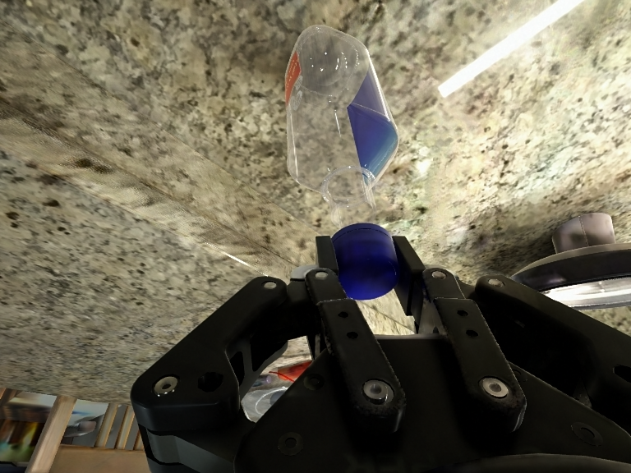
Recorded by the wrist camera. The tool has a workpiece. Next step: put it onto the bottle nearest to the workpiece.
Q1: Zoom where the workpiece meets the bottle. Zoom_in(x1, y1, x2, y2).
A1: zoom_in(280, 170, 470, 360)
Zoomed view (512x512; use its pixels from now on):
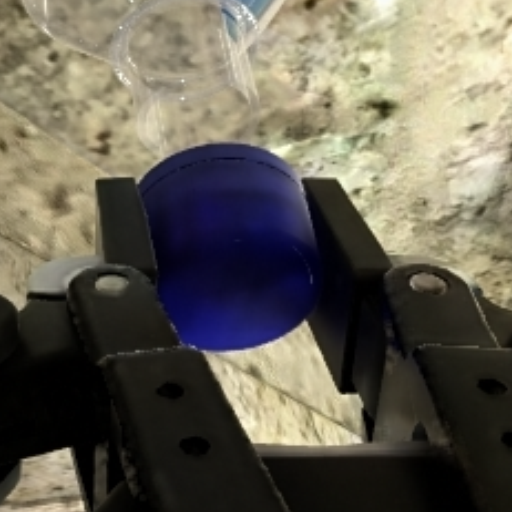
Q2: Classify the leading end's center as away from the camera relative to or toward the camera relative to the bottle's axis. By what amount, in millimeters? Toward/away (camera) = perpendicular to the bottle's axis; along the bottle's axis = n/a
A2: toward, 6 mm
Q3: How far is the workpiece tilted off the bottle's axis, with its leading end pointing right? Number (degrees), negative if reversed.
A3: 1
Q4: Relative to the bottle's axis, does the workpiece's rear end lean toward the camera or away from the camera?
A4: toward
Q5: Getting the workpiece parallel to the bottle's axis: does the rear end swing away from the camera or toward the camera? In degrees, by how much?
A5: away, 7°
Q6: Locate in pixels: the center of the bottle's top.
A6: (198, 120)
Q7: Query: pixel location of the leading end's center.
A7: (215, 206)
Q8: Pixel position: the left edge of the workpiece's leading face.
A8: (130, 221)
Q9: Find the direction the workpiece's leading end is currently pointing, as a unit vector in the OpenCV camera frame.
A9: [-0.03, -0.69, 0.72]
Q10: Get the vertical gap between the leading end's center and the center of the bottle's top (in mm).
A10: 26 mm
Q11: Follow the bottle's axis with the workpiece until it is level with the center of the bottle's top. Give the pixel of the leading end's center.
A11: (195, 101)
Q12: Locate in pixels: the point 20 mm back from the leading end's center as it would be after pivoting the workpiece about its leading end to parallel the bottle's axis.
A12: (234, 302)
